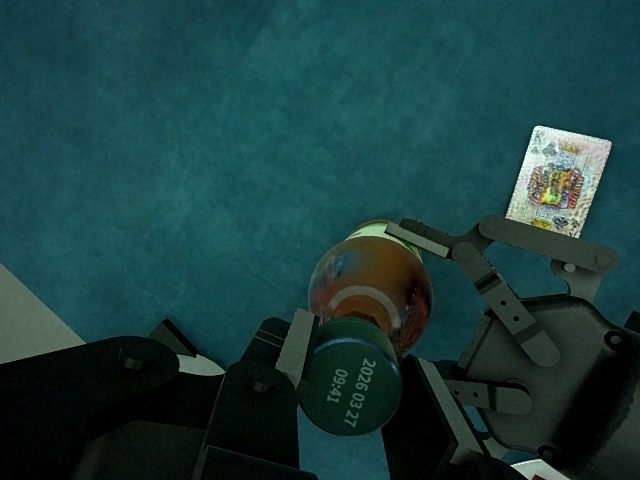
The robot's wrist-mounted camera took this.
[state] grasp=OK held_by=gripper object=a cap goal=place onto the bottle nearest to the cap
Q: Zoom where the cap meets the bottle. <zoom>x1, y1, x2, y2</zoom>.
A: <zoom>260, 260, 450, 450</zoom>
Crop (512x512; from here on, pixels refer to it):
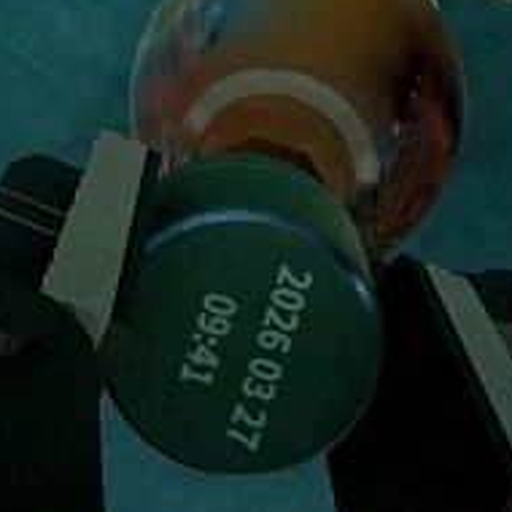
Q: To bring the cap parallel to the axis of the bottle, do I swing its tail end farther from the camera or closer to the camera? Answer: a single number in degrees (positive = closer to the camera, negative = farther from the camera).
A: -2
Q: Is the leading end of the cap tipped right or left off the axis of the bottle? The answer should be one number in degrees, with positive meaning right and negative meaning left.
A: -8
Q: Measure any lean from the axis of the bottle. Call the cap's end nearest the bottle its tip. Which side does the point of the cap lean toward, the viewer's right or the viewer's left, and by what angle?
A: The viewer's left, 8°
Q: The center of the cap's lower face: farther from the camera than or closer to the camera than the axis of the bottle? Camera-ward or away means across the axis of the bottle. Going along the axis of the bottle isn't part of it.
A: closer
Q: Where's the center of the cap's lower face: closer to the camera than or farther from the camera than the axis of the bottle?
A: closer
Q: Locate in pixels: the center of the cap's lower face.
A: (236, 275)
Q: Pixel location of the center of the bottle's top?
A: (262, 205)
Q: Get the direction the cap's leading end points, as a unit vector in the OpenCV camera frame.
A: [0.07, -0.11, 0.99]
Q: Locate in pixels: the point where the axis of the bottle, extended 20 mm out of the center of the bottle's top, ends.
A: (245, 266)
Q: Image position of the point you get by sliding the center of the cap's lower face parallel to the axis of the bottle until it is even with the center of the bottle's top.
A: (263, 181)
